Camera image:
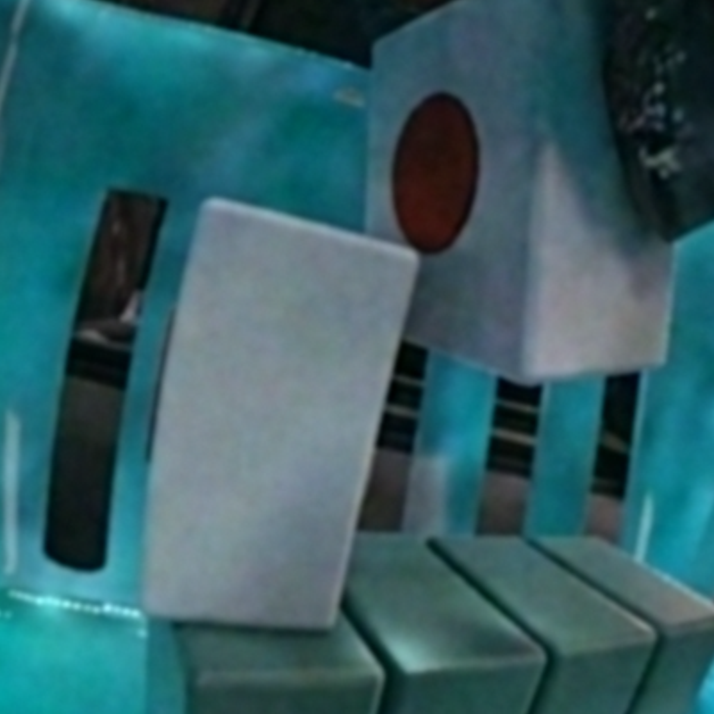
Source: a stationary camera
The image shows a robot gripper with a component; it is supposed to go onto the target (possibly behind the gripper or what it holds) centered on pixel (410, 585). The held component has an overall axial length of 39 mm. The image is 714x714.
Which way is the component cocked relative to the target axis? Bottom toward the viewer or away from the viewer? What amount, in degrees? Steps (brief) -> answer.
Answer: If it were straight, the component would be seen about 89° from end-on
It's seen about 79° from end-on
Its upper end leans 89 - 79 = 10° toward the viewer, so its bottom points away from the viewer
Answer: Away, 10°

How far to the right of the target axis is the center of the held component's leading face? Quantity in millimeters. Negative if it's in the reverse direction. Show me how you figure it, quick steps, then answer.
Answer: Bottom at (499, 344), target at (410, 585)
Gap along the axis ≈ 32.4 mm
Pushed straight on, it lands at (434, 588)
Its miss has a component of 23.6 px to the right
Scale that way ≈ 7.71 px/mm
Offset = 23.6 / 7.71 = 3.1 mm
Answer: 3.1

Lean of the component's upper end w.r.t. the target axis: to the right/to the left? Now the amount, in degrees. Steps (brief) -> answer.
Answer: Bottom at (499, 344)
30 mm back along its center line: (511, 94)
If it were straight, that would be at (558, 114)
The difference has a component of 49.0 px to the left
At about 8.37 px/mm, that's 49.0 / 8.37 = 5.9 mm
Its upper end leans asin(5.9 / 30) = 11° that way, so its bottom points to the right
Answer: Left, 11°

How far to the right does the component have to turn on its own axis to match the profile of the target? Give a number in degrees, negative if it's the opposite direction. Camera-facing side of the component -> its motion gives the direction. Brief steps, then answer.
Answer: Across its bottom, its midline runs from (425, 350) to (561, 339)
Matched to the target, that would run from (423, 350) to (563, 340)
So it's rolled about 3° to the right
Answer: -3

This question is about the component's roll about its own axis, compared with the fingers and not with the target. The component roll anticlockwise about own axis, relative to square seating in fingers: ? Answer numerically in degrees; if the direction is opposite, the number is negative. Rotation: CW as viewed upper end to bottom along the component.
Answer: 2
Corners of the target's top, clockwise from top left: (297, 526), (415, 531), (553, 653), (404, 671)
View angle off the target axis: 65°
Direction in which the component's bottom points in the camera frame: [-0.04, 0.95, 0.31]
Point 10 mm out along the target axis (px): (428, 514)
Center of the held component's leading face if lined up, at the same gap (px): (474, 338)
